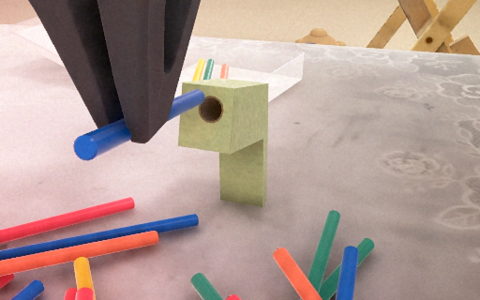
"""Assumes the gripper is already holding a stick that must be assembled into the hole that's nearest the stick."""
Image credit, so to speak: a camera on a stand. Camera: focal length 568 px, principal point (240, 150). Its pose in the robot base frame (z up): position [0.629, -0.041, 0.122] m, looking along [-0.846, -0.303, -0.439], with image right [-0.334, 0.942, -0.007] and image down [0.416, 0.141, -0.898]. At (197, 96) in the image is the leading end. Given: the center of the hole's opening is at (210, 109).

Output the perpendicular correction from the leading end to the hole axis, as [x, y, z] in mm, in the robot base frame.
[1.2, 2.2, -4.0]

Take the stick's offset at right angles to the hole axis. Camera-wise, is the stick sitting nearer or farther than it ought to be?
farther

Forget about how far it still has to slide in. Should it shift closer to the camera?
Yes

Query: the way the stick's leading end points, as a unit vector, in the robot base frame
[-0.97, -0.13, -0.23]

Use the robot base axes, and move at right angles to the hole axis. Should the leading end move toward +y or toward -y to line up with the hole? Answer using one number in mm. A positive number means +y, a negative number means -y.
+2.2

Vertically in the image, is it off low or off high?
High

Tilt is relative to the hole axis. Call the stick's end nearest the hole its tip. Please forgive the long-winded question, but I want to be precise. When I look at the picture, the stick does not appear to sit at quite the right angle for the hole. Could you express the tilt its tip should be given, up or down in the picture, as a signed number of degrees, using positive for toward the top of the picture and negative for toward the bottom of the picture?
-5°

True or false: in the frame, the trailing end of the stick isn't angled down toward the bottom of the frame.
False

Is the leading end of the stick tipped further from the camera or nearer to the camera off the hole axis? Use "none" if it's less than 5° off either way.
Further

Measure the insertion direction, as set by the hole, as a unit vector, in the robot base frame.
[-0.96, 0.00, -0.28]

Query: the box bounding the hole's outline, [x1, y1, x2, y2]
[199, 97, 221, 121]

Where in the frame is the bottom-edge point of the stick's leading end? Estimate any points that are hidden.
(199, 104)

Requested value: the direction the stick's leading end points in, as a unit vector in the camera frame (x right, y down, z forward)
[0.20, -0.21, 0.95]

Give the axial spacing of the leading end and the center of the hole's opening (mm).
6.4 mm

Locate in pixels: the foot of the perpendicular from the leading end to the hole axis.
(203, 111)

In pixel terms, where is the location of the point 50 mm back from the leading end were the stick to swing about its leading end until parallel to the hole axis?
(111, 110)

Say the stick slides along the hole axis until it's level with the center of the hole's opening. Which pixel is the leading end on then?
(205, 95)

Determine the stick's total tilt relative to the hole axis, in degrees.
8°
